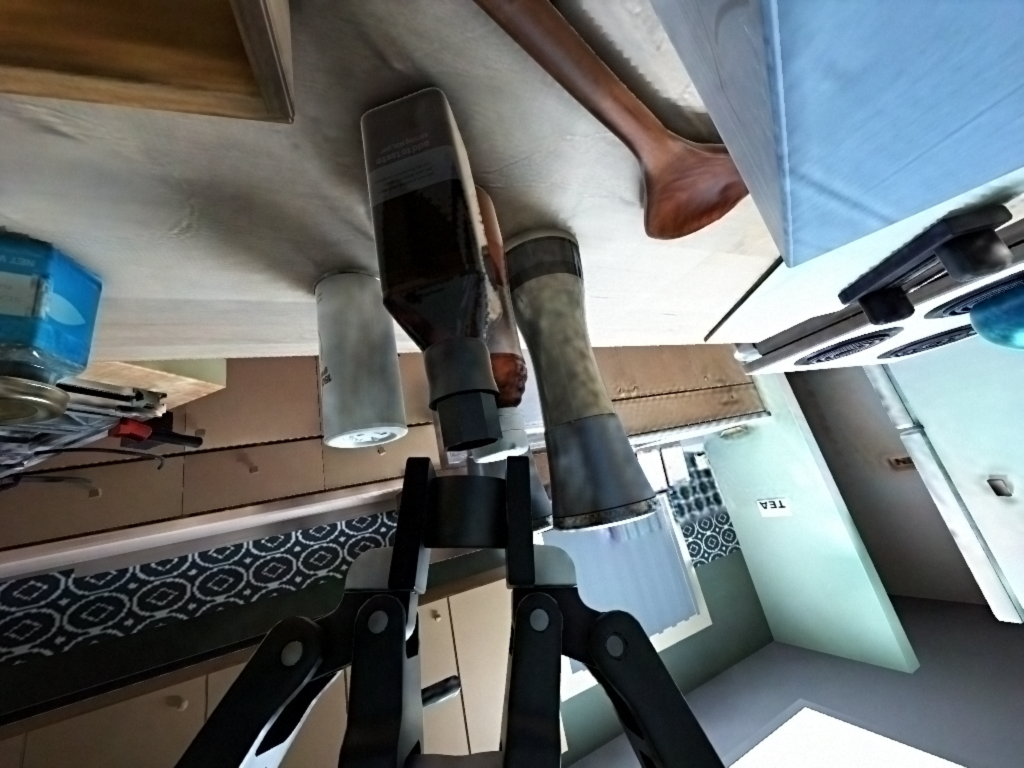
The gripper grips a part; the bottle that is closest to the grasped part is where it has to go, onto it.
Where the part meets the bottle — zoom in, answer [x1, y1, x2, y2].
[390, 380, 570, 560]
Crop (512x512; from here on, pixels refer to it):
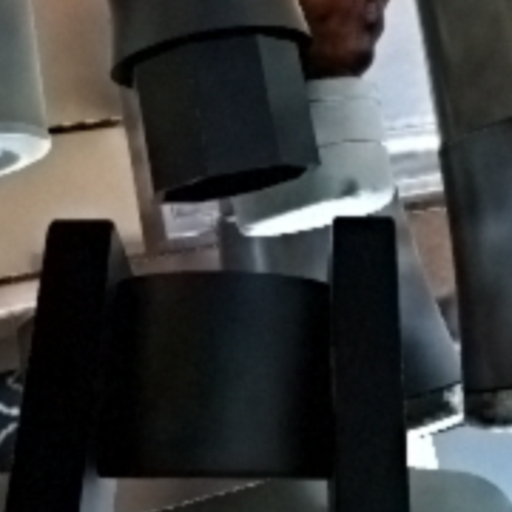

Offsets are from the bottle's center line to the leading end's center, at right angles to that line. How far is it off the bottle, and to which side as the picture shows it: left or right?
3 mm to the left

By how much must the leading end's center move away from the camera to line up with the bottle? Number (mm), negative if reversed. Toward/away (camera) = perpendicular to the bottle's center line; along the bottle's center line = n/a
2

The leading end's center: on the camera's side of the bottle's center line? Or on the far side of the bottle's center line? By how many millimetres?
2 mm to the camera's side
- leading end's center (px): (228,289)
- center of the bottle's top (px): (234,184)
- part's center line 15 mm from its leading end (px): (221,426)
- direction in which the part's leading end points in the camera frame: [0.01, -0.92, 0.40]
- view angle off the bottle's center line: 81 degrees
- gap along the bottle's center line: 12 mm
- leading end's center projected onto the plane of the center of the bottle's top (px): (210,187)
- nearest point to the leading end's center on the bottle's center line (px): (252,285)
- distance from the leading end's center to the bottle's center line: 3 mm
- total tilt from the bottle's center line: 14 degrees
